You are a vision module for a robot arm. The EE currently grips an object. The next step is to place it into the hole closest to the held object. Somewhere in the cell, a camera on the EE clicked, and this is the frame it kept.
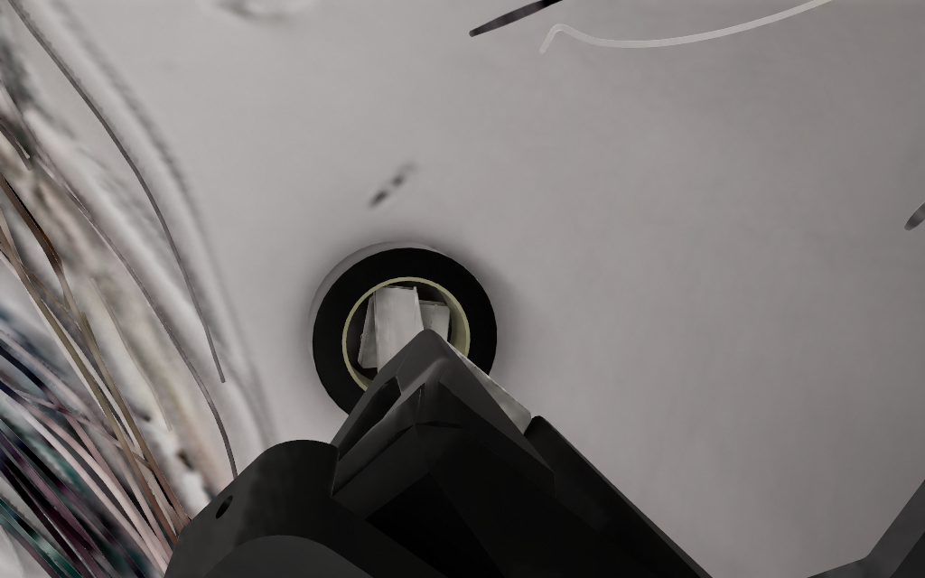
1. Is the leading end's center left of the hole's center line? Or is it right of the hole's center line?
Left

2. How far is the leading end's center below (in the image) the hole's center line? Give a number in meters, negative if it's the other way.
-0.0076

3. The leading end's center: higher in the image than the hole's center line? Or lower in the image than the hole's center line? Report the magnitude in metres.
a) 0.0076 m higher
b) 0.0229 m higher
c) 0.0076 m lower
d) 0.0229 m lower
a
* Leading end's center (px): (450, 408)
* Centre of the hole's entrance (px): (407, 341)
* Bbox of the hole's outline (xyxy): [346, 281, 466, 400]
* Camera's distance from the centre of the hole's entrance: 30.4 cm
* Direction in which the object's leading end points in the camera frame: [-0.26, -0.19, 0.95]
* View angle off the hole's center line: 15.2 deg
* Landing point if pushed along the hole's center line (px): (375, 317)
